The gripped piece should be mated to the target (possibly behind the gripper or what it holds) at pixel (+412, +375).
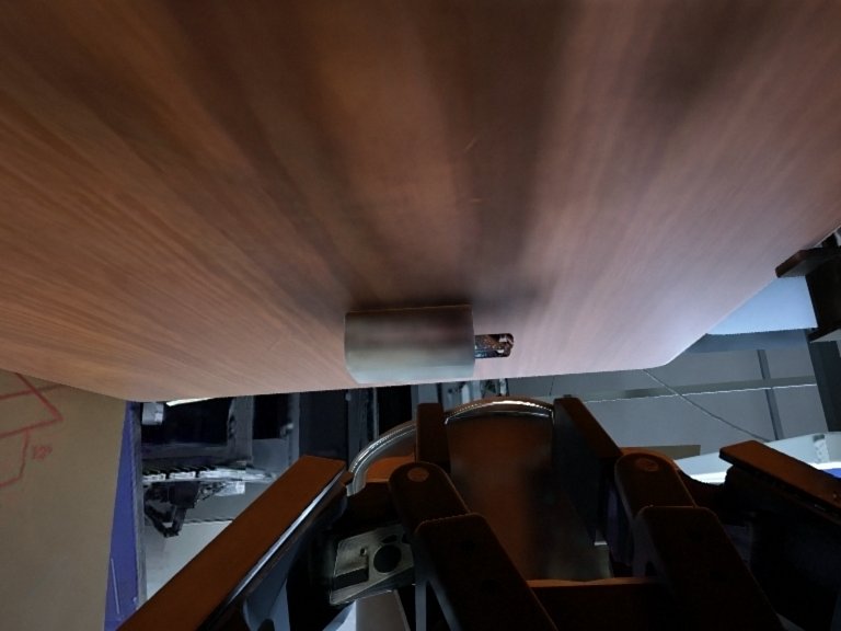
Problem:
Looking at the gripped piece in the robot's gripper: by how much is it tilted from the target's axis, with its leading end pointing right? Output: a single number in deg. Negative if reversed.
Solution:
-2
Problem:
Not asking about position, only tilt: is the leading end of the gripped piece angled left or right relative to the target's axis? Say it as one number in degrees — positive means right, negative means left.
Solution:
-2
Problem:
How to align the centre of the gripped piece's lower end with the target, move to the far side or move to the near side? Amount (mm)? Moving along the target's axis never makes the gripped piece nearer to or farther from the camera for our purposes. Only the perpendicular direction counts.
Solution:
Far side, 1.0 mm
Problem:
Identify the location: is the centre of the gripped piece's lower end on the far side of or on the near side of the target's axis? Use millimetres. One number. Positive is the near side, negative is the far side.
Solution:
1.0
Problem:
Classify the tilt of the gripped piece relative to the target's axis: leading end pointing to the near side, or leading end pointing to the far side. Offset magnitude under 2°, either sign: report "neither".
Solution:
Far side
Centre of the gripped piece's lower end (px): (479,475)
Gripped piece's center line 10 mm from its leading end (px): (482,502)
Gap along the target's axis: 38.7 mm
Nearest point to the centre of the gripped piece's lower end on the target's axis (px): (417,478)
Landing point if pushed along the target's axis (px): (471,371)
